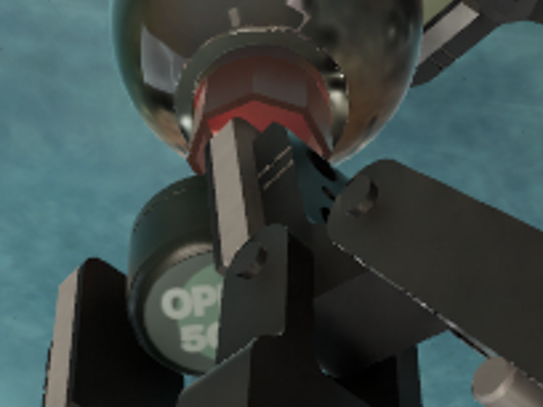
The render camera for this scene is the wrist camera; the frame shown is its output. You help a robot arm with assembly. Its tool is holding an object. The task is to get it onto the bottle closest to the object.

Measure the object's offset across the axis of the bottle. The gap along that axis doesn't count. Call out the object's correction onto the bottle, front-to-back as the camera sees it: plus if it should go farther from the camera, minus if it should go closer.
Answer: -13 mm
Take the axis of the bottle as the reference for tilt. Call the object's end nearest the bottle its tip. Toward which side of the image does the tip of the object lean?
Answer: Left
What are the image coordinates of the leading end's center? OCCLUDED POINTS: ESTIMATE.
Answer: [215, 245]
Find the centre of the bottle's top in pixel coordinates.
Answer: [258, 157]
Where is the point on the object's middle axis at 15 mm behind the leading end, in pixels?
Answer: [220, 299]
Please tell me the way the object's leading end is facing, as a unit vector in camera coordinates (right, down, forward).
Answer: [-0.08, -0.51, 0.86]
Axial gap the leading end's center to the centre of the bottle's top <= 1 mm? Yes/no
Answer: no
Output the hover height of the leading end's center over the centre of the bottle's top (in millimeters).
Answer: 8 mm
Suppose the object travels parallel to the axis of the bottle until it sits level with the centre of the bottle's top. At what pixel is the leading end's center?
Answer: [218, 219]
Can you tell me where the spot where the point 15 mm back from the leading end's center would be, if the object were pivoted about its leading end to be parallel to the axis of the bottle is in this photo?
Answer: [210, 300]
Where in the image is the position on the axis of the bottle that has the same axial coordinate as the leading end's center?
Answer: [257, 182]
